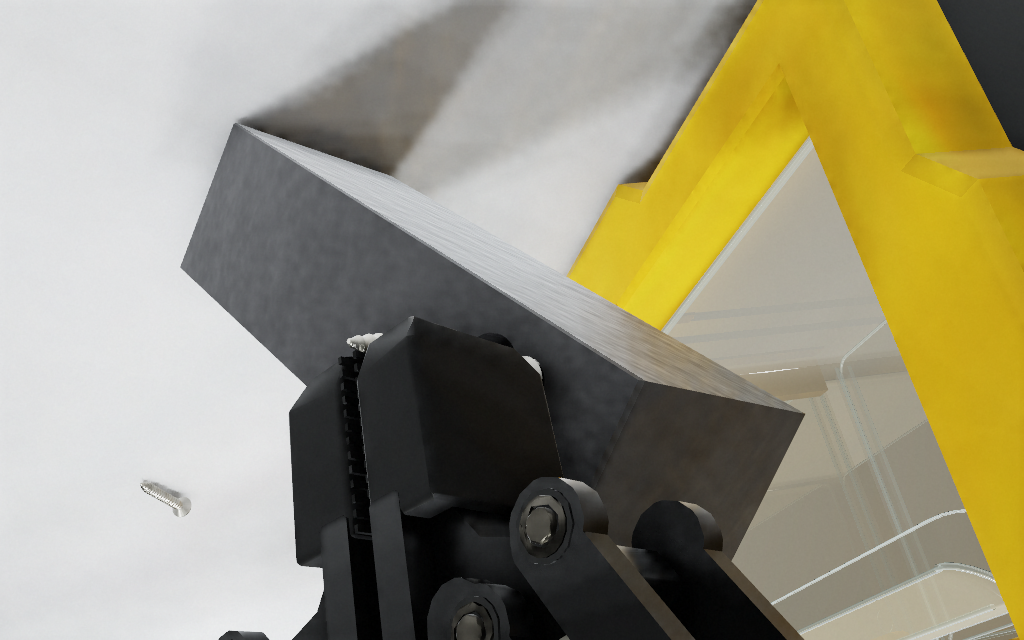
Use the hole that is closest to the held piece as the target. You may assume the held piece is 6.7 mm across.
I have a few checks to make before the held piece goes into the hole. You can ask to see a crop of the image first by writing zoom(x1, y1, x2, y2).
zoom(330, 180, 770, 620)
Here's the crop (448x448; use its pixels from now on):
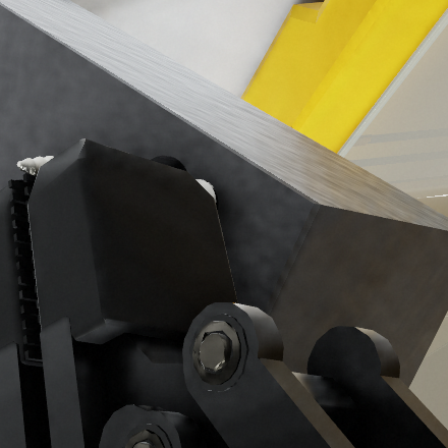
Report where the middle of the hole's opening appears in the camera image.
(159, 199)
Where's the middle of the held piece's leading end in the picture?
(196, 209)
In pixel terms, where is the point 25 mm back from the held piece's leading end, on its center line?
(21, 164)
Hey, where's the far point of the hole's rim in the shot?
(130, 193)
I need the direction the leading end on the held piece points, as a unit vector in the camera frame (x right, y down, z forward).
[0.67, 0.21, 0.71]
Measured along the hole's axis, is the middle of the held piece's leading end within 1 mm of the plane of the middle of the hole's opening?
yes
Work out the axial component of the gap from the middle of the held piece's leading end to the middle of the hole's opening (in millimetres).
0 mm
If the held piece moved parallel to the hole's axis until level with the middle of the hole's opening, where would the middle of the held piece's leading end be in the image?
(198, 209)
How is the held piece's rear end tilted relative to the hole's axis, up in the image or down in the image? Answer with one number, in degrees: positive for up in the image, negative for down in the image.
3
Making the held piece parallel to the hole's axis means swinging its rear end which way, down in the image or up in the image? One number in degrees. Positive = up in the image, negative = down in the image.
-3
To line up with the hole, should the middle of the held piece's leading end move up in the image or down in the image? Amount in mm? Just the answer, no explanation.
0 mm
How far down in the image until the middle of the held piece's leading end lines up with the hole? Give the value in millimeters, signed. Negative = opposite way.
0
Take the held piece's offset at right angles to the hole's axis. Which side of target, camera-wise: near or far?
Near.
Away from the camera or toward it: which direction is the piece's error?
Toward the camera.
